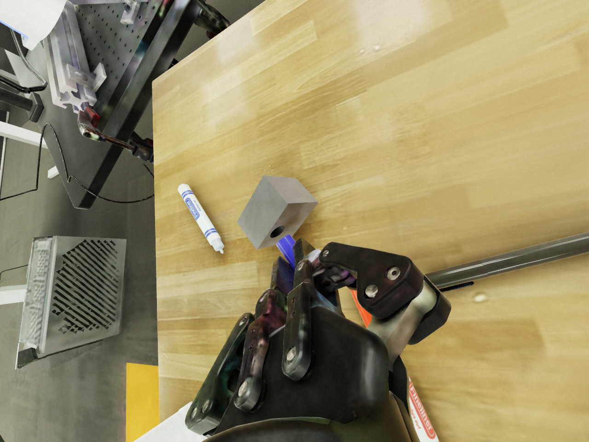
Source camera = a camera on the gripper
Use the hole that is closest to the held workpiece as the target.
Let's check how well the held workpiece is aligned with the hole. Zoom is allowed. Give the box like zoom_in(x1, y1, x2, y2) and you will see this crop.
zoom_in(240, 180, 340, 280)
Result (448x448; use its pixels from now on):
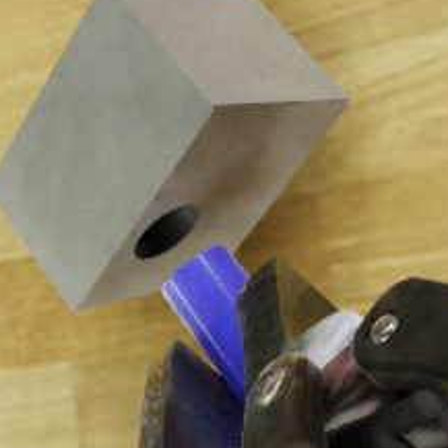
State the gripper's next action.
Tilt the held workpiece's rear end 7° towards the camera, pivoting on its leading end. Shift the held workpiece 3 mm away from the camera. Then push it straight in.
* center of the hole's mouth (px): [167, 232]
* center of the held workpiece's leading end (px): [193, 268]
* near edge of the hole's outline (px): [157, 219]
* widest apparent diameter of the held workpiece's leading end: 79 px
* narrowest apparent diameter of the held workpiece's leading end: 19 px
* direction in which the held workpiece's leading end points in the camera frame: [-0.59, -0.76, 0.28]
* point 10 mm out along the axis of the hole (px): [198, 271]
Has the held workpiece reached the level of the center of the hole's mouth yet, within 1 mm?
no
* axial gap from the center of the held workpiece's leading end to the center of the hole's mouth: 10 mm
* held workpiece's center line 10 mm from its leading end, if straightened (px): [225, 309]
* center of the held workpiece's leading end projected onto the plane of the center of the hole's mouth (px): [161, 227]
